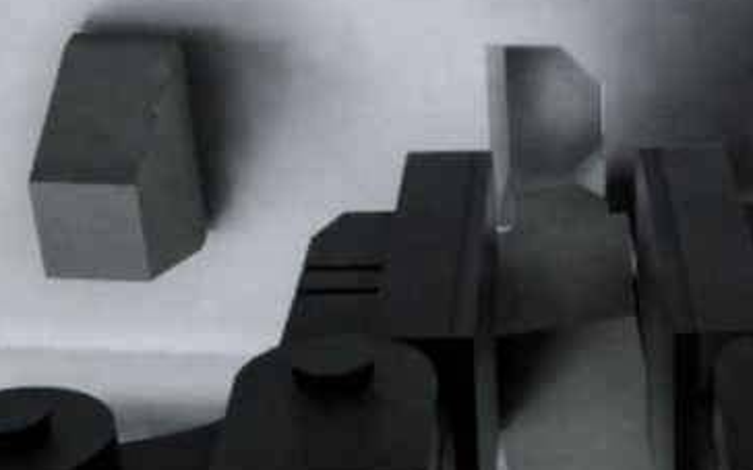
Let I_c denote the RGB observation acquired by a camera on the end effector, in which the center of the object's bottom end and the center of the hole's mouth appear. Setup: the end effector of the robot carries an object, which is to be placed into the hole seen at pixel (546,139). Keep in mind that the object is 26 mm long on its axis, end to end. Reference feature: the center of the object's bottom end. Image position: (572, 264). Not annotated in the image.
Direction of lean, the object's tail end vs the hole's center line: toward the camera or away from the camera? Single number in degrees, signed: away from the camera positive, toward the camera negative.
-3
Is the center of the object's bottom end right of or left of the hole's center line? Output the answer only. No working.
Right
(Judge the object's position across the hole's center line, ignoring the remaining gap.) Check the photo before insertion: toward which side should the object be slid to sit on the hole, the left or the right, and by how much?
The left, 4.3 mm
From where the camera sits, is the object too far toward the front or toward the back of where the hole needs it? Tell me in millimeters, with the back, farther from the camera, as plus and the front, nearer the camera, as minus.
+10.6 mm
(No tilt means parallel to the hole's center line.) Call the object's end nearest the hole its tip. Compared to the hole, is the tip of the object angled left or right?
Left.
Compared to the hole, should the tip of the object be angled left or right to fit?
Right.
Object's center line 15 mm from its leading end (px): (575, 358)
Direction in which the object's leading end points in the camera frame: [0.02, -0.51, 0.86]
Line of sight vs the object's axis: 32 degrees
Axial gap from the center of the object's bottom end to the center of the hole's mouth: 3.1 mm
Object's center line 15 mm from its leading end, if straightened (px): (555, 361)
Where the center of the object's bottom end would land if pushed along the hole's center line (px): (575, 245)
